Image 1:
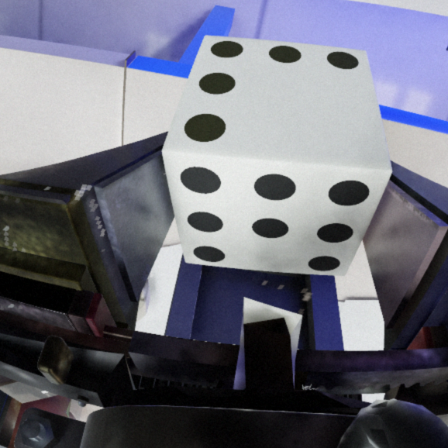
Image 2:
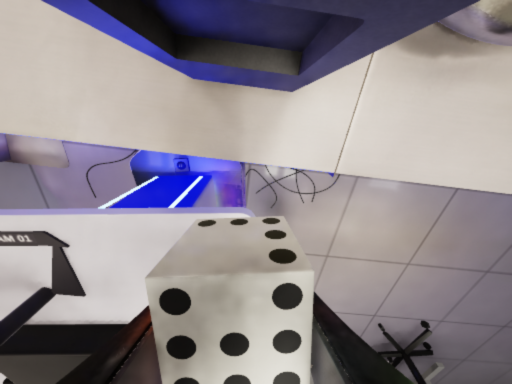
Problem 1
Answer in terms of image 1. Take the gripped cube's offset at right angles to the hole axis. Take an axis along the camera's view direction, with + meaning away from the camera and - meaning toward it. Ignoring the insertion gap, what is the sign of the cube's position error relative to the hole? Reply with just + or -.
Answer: -
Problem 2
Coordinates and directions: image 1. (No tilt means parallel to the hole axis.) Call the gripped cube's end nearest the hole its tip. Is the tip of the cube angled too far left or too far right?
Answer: Too far right
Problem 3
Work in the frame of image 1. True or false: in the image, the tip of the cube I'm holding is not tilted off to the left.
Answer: True
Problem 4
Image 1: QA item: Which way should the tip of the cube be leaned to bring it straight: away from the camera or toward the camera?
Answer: The tip should be leaned 15° toward the camera.
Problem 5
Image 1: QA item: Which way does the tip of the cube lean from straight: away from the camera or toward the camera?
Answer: The tip leans 15° away from the camera.
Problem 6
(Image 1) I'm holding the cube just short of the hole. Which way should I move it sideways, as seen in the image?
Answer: Right.
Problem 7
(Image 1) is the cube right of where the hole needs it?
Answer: no
